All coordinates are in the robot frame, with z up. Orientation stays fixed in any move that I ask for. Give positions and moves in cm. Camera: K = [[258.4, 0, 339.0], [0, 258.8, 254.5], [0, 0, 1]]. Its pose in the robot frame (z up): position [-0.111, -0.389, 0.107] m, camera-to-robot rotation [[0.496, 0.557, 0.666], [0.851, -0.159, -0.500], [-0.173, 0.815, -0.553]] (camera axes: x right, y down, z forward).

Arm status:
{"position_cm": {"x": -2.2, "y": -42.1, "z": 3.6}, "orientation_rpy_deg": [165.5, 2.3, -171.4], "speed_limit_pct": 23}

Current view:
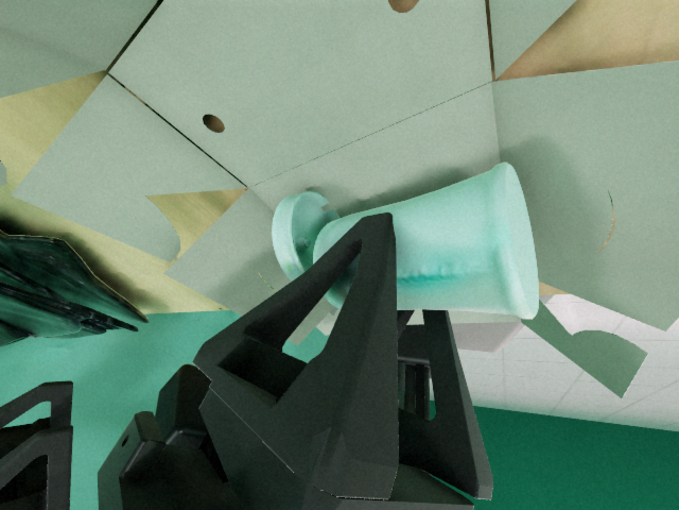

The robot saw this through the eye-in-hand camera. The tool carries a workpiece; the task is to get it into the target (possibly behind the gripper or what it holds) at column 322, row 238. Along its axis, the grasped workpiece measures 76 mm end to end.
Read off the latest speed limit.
23%
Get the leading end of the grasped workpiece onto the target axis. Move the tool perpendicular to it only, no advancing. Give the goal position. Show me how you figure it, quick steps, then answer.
Now at {"x": -2.2, "y": -42.1, "z": 3.6}
Move by {"x": -1.2, "y": 0.0, "z": -1.0}
x: -2.2 - 1.2 = -3.4
y: -42.1 + 0.0 = -42.1
z: 3.6 - 1.0 = 2.6
Answer: {"x": -3.4, "y": -42.1, "z": 2.6}
